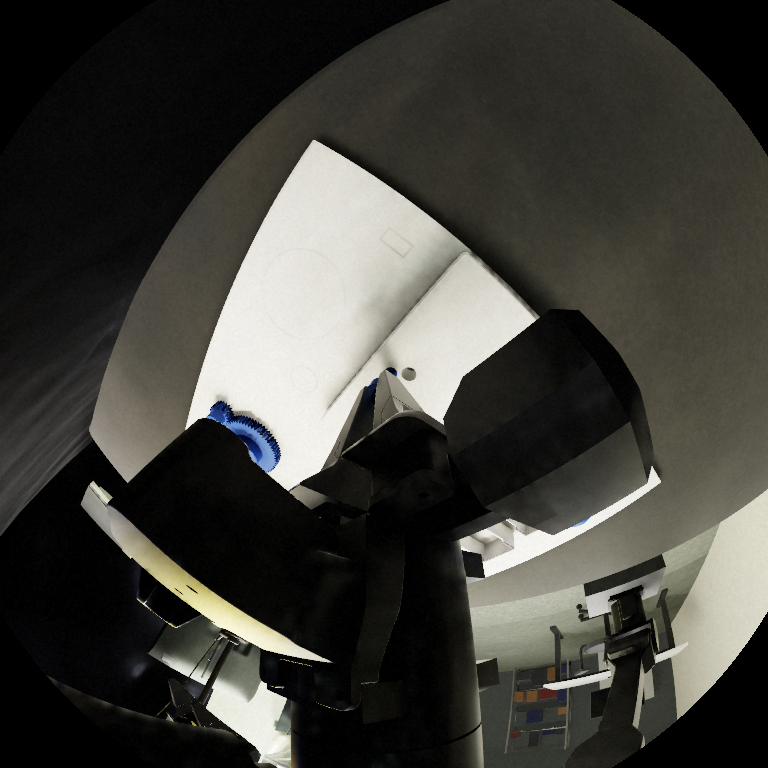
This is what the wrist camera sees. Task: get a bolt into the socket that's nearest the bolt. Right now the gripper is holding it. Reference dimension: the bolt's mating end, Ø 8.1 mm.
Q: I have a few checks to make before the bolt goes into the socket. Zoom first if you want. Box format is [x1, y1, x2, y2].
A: [340, 310, 440, 410]
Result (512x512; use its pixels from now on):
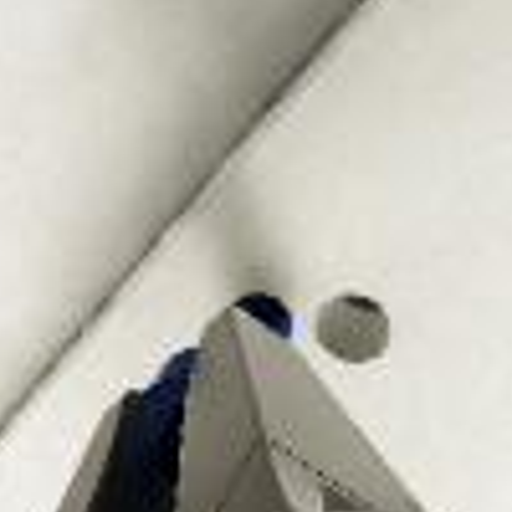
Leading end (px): (260, 323)
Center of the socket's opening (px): (352, 328)
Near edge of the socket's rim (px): (365, 297)
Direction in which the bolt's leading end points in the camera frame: [0.27, -0.42, 0.87]
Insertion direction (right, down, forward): [0.22, -0.48, 0.85]
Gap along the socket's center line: 2.0 mm
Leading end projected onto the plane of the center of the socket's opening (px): (264, 315)
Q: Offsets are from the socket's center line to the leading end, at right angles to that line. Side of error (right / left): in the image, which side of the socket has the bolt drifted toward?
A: Left
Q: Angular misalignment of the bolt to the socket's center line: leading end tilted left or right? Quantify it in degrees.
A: Hard to tell from this view: probably between 29.0 degrees left and 8.0 degrees right. I'd look again from closer, or from another side.
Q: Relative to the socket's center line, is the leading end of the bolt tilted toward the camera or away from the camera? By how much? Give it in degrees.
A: Can't tell exactly from this view: somewhere between 4.0 degrees toward and 32.0 degrees away. I'd look again from closer, or from another side.
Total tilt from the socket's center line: 4.7 degrees
